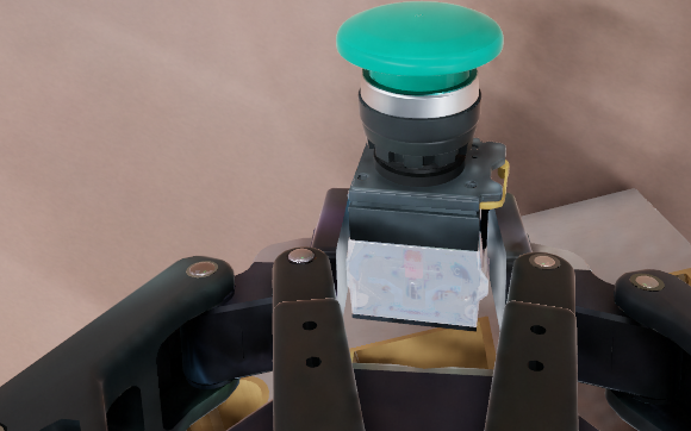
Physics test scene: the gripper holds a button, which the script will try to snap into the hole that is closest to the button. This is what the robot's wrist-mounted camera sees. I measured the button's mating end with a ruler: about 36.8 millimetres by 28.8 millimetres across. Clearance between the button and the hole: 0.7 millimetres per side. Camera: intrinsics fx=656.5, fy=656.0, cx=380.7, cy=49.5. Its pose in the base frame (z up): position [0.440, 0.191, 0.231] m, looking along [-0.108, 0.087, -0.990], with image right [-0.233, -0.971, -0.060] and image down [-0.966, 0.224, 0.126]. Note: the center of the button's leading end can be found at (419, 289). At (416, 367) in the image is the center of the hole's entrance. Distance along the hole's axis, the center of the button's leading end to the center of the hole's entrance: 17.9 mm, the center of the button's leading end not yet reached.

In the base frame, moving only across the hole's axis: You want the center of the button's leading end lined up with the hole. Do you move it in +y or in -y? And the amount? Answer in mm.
+y, 5.8 mm

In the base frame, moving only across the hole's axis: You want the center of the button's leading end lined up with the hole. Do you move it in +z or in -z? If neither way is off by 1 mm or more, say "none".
+z

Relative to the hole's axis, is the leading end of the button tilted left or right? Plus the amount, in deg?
Left, 12.4°

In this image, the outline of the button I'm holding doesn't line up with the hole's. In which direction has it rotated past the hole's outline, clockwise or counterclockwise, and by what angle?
Clockwise, 8.7°.

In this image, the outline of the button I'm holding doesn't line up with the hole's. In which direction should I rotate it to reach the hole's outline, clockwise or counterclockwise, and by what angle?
Counterclockwise, 8.7°.

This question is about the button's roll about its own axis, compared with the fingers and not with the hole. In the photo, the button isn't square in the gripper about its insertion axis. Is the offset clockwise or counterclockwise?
Clockwise

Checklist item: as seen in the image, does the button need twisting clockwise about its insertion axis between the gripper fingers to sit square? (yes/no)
No

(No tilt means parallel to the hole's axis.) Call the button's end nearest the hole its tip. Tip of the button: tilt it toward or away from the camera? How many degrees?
Toward, 17.5°

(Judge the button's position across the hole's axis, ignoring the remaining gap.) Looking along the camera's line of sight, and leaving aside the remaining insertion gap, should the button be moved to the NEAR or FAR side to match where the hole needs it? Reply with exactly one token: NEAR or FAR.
NEAR

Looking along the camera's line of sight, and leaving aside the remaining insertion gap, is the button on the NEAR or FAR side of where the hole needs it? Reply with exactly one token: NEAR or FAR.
FAR

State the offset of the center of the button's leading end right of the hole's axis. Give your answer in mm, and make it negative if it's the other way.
6.8

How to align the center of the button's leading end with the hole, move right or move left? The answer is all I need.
Left

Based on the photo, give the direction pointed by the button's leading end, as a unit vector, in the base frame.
[-0.94, 0.22, -0.26]

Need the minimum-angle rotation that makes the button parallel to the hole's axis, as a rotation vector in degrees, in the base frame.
[-1, 15, 15]

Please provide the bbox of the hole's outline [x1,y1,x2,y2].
[342, 321, 491, 421]

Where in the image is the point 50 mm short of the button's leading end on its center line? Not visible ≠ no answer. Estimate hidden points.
(419, 130)

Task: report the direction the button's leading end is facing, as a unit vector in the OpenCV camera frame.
[0.02, 0.93, 0.38]

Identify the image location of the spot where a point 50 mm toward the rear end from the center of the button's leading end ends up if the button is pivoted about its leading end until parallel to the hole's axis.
(369, 118)

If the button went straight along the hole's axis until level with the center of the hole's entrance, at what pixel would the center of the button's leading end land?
(436, 347)
